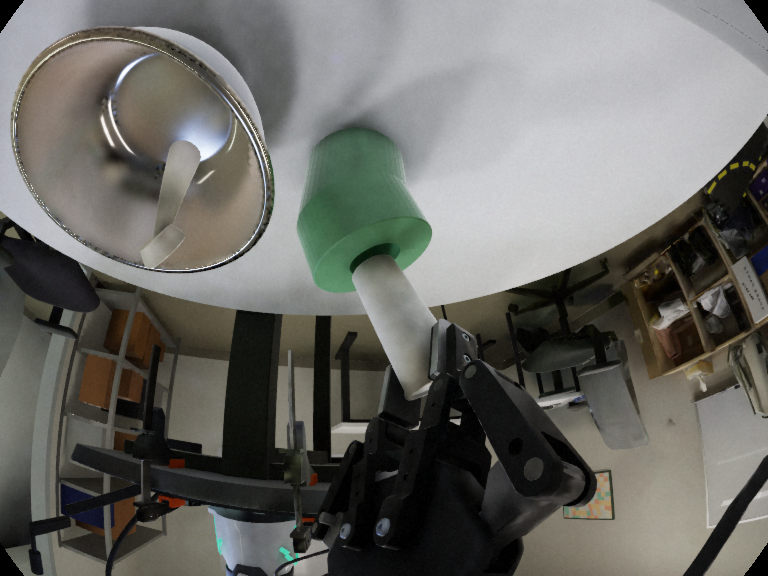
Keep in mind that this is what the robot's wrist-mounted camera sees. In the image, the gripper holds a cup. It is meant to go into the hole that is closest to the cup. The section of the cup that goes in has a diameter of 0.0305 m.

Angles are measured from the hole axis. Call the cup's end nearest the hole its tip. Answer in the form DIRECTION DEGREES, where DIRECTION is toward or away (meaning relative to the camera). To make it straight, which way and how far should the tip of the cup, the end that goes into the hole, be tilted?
toward 7.6
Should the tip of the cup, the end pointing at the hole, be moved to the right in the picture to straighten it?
Yes
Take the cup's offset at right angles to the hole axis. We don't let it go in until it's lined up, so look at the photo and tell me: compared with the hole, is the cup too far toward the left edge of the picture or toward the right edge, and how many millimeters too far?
Toward the left edge, 4 mm
